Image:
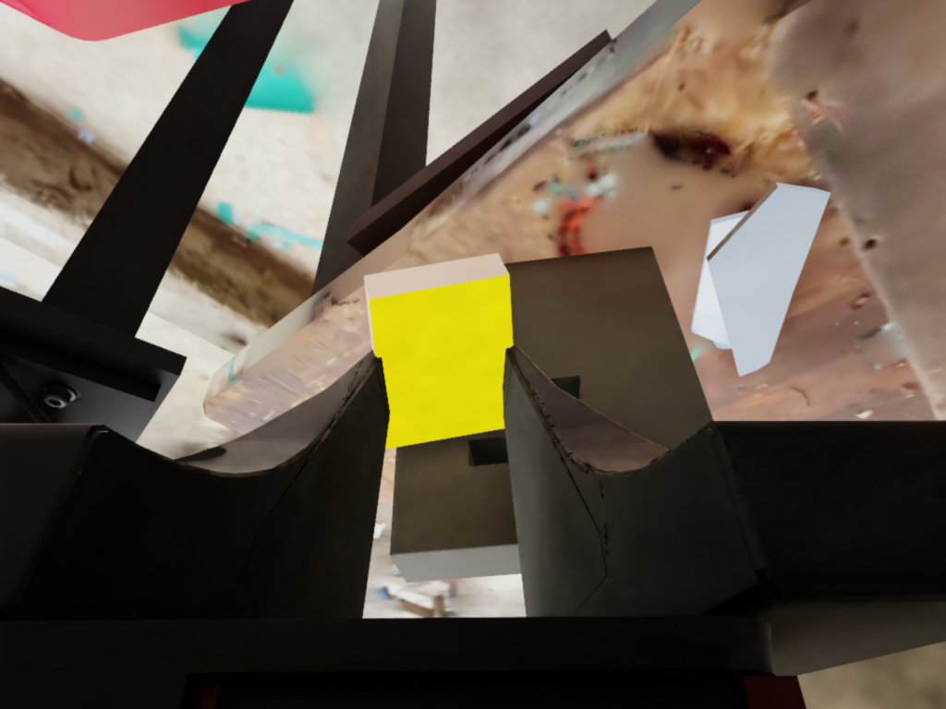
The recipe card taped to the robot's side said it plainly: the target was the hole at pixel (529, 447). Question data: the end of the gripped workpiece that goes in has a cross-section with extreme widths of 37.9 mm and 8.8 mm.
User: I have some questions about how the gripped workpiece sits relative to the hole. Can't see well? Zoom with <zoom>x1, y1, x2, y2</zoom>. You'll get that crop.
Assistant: <zoom>280, 200, 710, 630</zoom>
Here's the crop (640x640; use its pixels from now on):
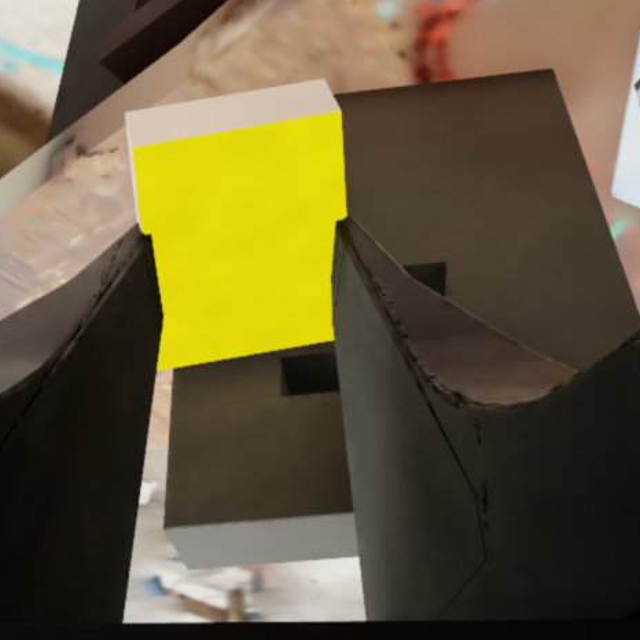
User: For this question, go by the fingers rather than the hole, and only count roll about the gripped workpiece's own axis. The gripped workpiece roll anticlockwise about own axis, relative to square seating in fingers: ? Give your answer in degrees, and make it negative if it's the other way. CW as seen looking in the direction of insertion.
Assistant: 14.1
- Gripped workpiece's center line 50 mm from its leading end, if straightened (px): (198, 149)
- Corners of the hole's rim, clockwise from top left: (279, 357), (460, 340), (468, 379), (280, 396)
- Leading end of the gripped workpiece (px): (251, 335)
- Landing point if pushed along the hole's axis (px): (267, 390)
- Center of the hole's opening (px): (371, 368)
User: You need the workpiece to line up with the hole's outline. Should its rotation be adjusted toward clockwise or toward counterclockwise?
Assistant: It should be adjusted toward clockwise.
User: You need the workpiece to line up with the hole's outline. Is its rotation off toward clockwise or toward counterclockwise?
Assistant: It's off toward counterclockwise.
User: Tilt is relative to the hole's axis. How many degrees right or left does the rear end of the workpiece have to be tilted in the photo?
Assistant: 11.0° left.
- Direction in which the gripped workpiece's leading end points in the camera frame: [-0.05, 0.74, 0.67]
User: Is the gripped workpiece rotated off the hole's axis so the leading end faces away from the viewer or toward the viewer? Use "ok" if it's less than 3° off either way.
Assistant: Toward
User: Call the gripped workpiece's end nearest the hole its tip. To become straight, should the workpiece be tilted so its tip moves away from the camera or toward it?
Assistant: It should be tilted so its tip moves away from the camera.
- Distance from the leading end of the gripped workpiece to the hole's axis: 22.1 mm
